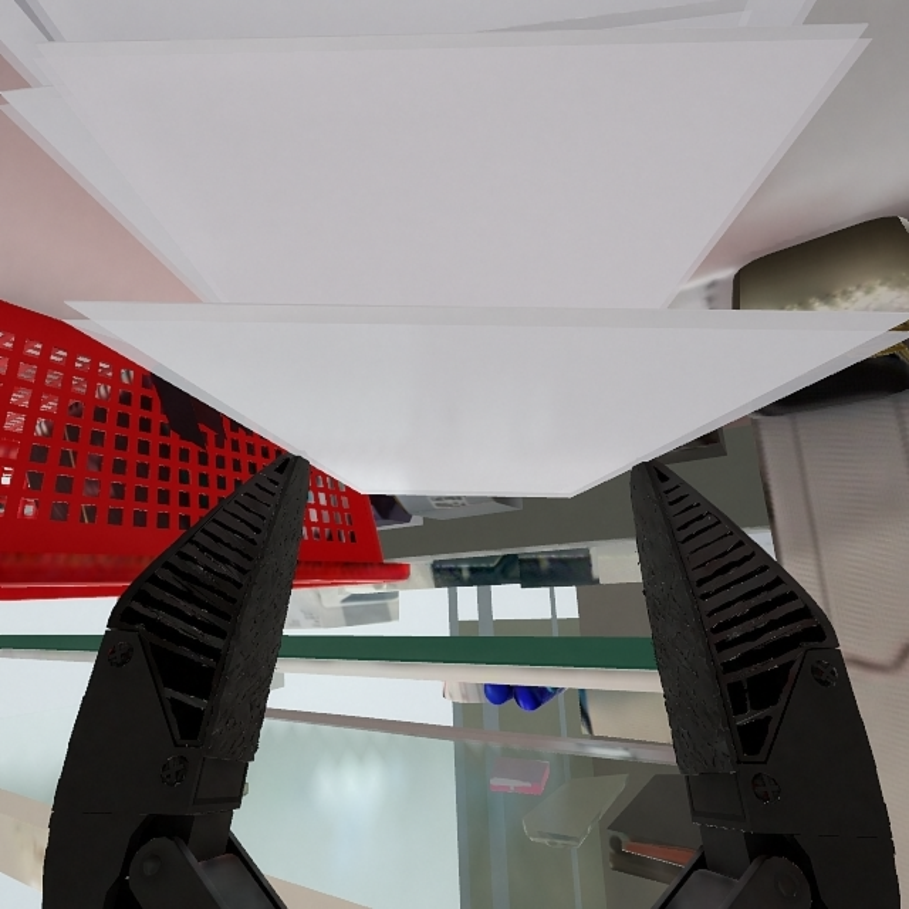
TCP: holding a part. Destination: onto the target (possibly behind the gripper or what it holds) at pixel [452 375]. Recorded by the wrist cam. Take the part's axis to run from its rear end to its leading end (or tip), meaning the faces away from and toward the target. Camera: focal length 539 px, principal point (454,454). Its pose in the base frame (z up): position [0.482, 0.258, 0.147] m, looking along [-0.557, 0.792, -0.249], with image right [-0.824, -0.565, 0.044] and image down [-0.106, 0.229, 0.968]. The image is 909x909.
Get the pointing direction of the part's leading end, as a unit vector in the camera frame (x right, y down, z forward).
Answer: [0.02, -0.98, 0.17]
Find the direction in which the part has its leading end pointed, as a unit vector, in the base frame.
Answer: [-0.01, -0.10, -1.00]
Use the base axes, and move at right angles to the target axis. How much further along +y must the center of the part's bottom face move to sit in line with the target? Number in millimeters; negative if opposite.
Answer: -3
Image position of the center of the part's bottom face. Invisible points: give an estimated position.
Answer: (470,454)
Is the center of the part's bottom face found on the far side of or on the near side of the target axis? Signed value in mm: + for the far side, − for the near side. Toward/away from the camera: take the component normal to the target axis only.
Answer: 6
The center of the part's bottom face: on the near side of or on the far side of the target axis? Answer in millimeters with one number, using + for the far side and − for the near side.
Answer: 6
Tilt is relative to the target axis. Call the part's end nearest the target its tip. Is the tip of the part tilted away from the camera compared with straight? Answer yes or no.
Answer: no
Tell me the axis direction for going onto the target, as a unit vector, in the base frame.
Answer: [0.00, 0.00, -1.00]
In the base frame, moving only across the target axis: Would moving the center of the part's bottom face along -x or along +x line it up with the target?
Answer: +x
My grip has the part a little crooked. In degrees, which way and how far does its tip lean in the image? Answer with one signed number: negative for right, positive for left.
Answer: -4°
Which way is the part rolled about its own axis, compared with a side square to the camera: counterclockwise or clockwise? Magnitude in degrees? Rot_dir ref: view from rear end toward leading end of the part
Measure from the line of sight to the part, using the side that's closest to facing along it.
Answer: 1° clockwise
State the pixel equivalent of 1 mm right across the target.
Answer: 3.8
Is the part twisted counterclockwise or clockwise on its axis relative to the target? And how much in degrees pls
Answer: 1° counterclockwise
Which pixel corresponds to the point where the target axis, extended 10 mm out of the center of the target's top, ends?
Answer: (454,412)
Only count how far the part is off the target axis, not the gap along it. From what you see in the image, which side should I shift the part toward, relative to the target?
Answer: The left
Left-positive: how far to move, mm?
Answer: 4 mm
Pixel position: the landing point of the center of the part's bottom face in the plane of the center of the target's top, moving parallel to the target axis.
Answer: (466,383)
